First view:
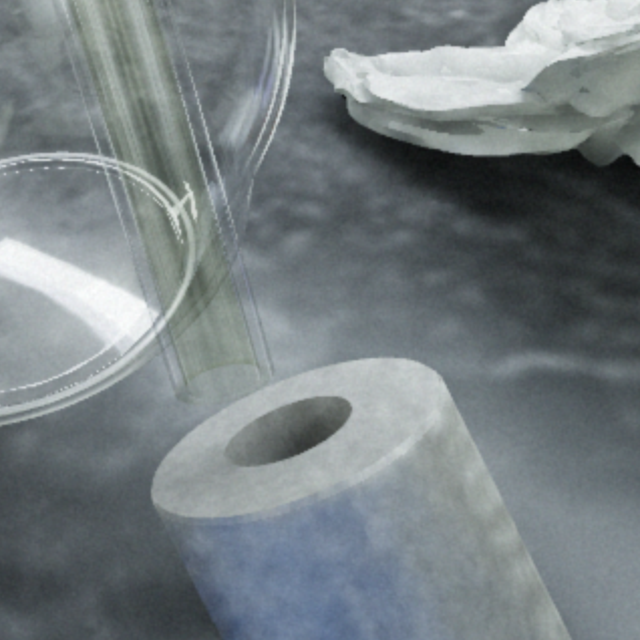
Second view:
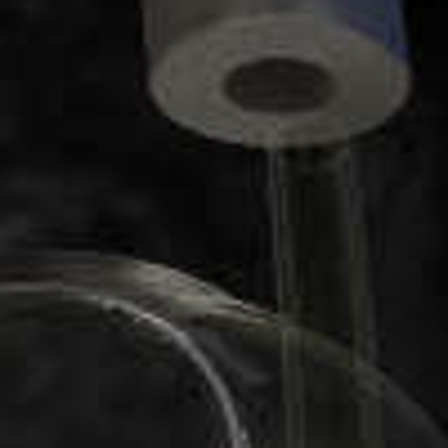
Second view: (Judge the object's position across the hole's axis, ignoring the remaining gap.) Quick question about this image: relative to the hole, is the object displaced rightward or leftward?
It's displaced rightward.
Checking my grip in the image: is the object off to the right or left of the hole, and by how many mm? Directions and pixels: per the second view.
Right, 3 mm
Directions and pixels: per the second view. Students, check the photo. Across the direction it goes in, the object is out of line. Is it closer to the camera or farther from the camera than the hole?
Farther
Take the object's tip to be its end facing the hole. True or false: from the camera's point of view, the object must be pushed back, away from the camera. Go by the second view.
False
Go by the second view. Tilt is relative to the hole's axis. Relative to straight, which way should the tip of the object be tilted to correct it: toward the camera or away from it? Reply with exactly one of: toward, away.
toward
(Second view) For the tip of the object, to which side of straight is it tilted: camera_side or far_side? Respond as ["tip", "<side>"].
["tip", "far_side"]
